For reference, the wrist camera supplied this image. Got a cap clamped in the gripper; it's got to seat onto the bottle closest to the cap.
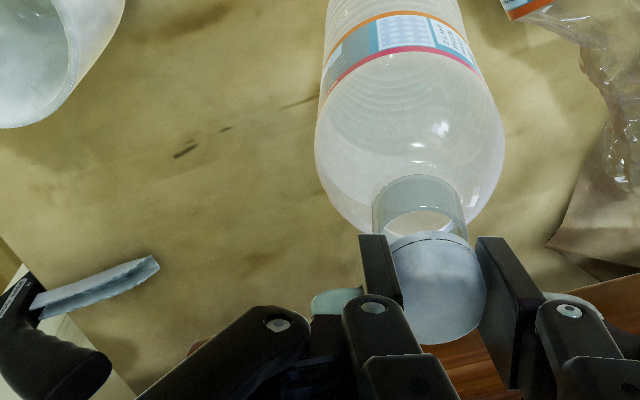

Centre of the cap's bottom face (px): [425, 268]
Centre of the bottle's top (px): [420, 244]
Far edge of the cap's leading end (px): [430, 304]
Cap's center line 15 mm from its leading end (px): [435, 310]
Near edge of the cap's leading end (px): [420, 229]
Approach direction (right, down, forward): [0.04, -0.57, 0.82]
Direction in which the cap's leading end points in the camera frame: [-0.03, -0.58, 0.81]
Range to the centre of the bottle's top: 18.2 cm
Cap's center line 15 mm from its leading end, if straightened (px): [431, 309]
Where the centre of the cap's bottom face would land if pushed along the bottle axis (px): [422, 244]
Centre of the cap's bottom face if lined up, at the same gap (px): [424, 269]
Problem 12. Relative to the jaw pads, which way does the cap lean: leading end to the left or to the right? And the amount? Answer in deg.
Left, 1°
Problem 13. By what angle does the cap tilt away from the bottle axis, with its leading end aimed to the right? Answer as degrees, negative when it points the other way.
-4
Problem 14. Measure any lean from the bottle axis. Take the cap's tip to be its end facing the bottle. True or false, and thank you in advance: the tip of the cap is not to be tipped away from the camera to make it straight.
False
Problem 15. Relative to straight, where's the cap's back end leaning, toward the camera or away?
It's leaning away from the camera.
